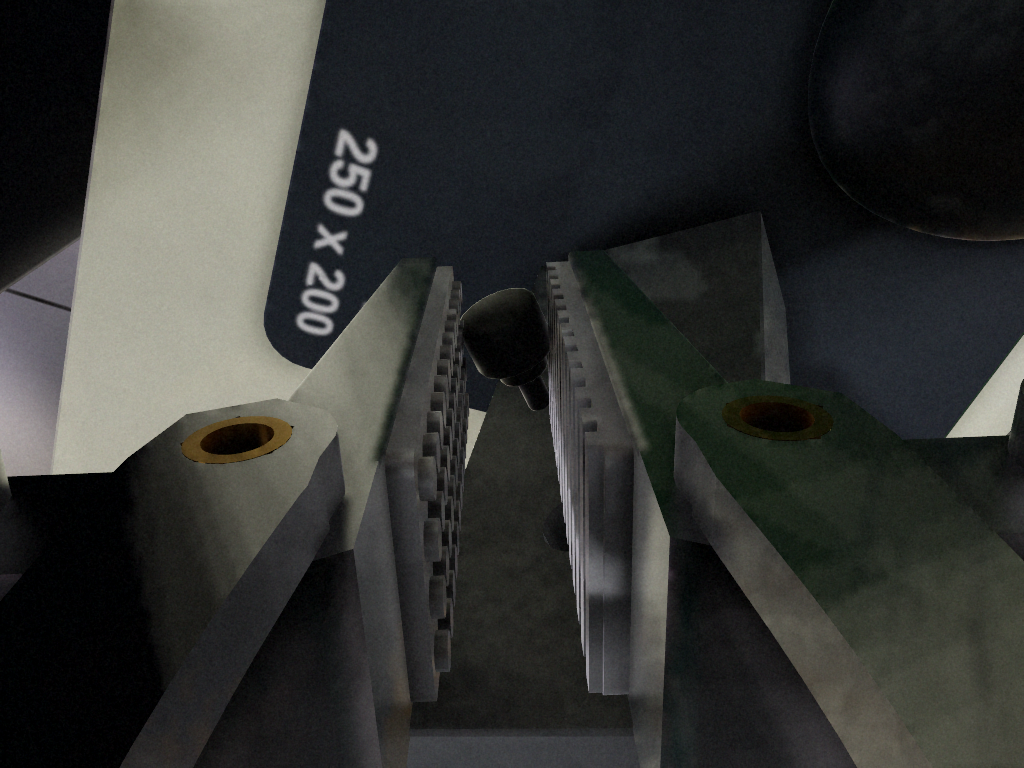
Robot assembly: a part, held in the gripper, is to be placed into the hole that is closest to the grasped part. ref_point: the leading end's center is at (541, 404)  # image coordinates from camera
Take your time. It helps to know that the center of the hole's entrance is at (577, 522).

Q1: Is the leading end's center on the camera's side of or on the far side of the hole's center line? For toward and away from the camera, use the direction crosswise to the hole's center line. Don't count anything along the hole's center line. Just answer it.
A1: camera's side
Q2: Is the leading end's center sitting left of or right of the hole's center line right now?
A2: right
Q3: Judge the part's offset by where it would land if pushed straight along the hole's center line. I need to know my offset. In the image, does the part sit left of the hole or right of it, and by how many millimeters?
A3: Right of it, 3 mm
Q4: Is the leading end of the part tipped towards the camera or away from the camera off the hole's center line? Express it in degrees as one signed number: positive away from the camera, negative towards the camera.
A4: 0.5
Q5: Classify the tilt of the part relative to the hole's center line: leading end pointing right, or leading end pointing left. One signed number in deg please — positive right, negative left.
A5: 0.4
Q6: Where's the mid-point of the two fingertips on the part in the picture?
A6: (507, 348)
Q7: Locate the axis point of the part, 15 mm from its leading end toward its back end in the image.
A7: (498, 317)
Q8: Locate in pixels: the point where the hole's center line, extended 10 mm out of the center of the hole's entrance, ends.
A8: (555, 477)
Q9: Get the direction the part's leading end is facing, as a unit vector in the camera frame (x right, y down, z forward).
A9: [0.39, 0.76, 0.53]
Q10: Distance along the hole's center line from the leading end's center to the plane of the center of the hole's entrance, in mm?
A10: 25 mm
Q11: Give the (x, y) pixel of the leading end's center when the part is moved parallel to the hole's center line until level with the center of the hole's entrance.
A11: (599, 525)
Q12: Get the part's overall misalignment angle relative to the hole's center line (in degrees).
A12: 0.7 deg
